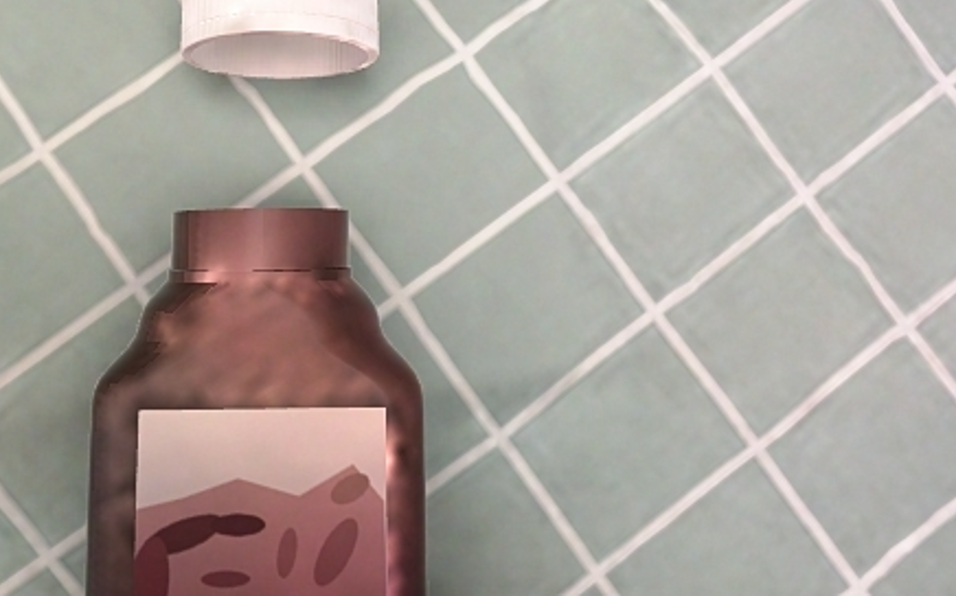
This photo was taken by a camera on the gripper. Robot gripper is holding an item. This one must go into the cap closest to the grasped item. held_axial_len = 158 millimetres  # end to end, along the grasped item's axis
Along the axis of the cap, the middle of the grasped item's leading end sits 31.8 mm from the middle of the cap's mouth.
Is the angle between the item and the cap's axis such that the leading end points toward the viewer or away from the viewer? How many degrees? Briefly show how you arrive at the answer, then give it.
If it were straight, the item would be seen about 89° from end-on
It's seen about 88° from end-on
Its tail end leans 89 - 88 = 1° toward the viewer, so its leading end points away from the viewer
So: Away, 1°

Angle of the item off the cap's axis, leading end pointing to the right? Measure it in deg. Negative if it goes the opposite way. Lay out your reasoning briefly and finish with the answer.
Leading end at x=261, y=211
50 mm back along its center line: x=261, y=463
If it were straight, that would be at x=258, y=462
The difference has a component of 3.1 px to the right
At about 5.03 px/mm, that's 3.1 / 5.03 = 0.6 mm
Its tail end leans asin(0.6 / 50) = 1° that way, so its leading end points to the left
So: -1

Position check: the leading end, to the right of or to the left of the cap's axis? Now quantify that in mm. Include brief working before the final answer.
Leading end at x=261, y=211, cap at x=279, y=58
Gap along the axis ≈ 31.8 mm
Pushed straight in, it lands at x=262, y=60
Its miss has a component of 17.4 px to the left
Scale that way ≈ 4.77 px/mm
Offset = 17.4 / 4.77 = 3.6 mm
So: Left, 3.6 mm
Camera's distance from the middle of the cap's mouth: 14.4 cm
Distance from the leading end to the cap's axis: 4.3 mm
